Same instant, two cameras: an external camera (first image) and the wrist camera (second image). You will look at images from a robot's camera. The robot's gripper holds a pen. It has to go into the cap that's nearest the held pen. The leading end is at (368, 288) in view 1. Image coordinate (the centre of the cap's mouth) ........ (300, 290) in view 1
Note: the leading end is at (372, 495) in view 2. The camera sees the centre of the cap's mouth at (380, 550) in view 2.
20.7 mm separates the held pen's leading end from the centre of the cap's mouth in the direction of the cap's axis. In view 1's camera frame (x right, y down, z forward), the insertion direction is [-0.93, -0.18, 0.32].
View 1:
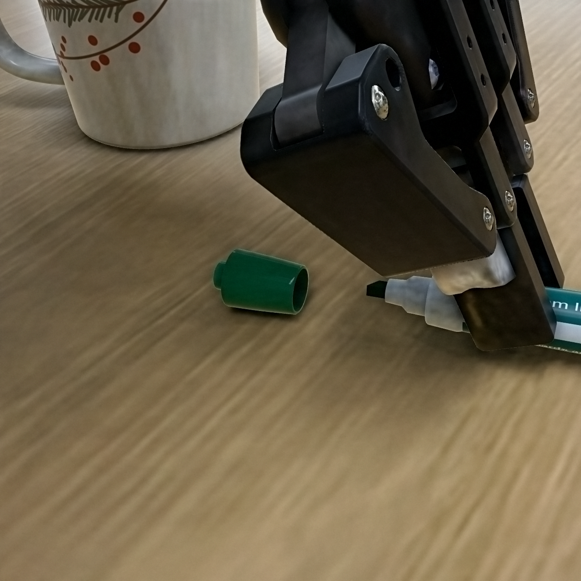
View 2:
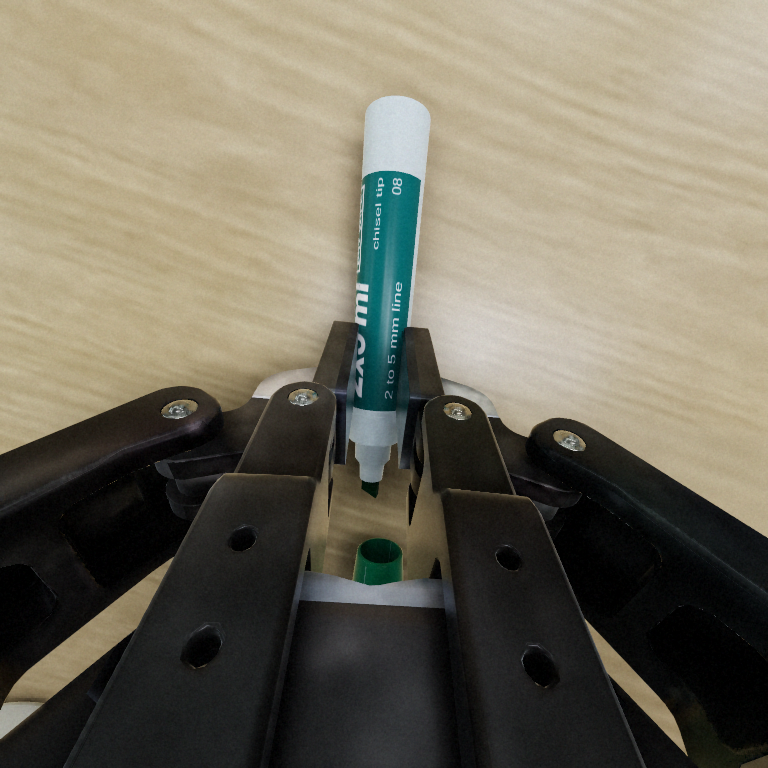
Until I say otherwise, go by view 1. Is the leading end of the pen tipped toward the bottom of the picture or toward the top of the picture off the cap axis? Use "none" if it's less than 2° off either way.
none

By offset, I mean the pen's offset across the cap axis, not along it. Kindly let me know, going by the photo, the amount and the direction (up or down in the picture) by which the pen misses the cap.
Up, 4 mm

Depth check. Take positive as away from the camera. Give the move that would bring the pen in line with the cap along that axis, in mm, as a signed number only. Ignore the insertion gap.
-2

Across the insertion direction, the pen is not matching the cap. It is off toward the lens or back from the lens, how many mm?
Back from the lens, 2 mm.

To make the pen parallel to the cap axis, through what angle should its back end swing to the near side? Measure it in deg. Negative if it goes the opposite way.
-1.1

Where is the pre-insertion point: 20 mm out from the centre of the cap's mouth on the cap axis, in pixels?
(362, 301)

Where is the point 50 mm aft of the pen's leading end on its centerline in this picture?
(538, 317)

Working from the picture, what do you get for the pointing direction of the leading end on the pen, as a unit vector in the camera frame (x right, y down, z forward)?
[-0.93, -0.16, 0.33]

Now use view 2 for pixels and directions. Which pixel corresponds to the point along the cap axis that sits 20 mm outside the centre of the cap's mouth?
(384, 494)

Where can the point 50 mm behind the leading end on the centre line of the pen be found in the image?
(384, 341)

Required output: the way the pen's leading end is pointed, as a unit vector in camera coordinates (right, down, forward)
[-0.08, 0.99, 0.15]

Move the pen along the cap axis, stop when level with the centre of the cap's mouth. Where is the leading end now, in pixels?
(368, 554)

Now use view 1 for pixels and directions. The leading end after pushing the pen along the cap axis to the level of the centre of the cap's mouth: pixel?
(304, 276)
